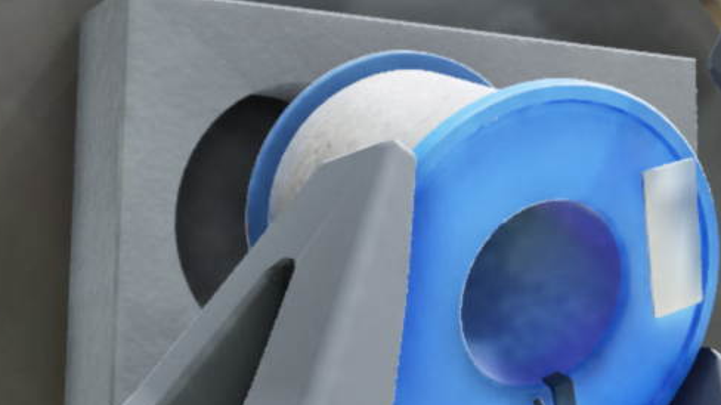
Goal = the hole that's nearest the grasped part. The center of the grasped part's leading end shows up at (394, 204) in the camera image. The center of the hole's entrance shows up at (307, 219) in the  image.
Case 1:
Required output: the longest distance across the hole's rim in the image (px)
278 px
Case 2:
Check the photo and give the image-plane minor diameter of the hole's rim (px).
246 px
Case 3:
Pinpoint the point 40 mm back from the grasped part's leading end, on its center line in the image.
(543, 293)
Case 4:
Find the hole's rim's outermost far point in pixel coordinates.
(422, 221)
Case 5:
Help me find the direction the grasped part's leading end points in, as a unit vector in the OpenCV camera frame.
[-0.39, -0.17, 0.91]
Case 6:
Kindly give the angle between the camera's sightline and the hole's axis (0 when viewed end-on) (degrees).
27 degrees
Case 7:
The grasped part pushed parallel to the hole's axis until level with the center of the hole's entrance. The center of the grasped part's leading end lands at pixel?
(288, 202)
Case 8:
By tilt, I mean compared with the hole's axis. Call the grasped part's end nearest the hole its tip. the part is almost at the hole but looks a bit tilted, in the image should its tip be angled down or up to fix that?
its tip should be angled down.
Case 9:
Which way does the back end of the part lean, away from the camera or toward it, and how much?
Toward the camera, 5 degrees.
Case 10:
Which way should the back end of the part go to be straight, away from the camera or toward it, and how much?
Away from the camera, 5 degrees.
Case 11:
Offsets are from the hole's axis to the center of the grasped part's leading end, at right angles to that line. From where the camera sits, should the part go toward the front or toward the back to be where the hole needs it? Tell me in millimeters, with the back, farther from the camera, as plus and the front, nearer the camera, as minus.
+4.1 mm
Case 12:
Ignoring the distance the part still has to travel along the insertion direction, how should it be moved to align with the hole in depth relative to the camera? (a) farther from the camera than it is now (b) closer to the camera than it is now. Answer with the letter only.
a
